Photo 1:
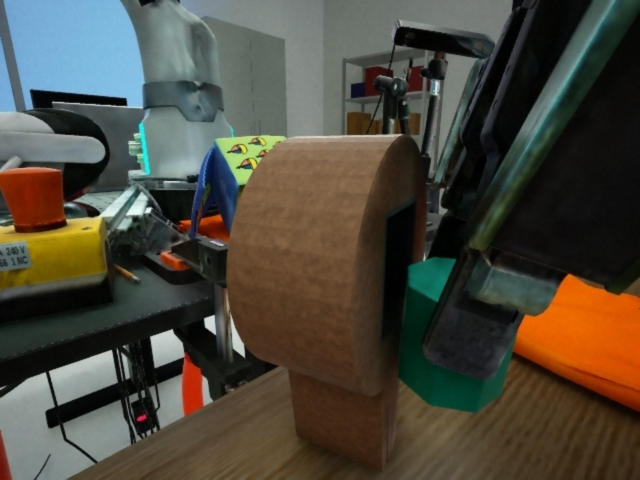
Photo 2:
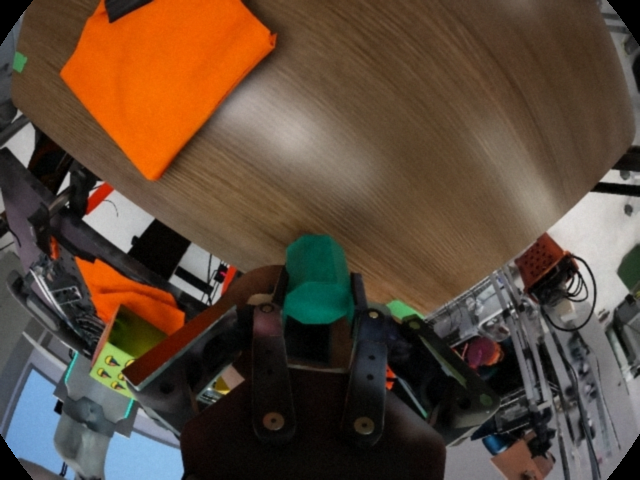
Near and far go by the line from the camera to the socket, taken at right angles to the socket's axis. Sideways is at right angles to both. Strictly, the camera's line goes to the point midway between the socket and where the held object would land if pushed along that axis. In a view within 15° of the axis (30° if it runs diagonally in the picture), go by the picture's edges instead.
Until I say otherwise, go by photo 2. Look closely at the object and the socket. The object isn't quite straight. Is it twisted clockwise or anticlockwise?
anticlockwise
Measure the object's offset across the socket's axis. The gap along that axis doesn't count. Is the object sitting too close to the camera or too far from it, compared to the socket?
Too far
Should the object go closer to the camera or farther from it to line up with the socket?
Closer
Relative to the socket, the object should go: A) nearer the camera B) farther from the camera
A
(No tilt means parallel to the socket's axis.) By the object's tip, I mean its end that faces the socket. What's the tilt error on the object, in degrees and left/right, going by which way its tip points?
15° right
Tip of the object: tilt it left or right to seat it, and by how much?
Left by 15°
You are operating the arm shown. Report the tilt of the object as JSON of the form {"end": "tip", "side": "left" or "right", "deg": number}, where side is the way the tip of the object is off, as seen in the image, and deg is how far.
{"end": "tip", "side": "right", "deg": 15}
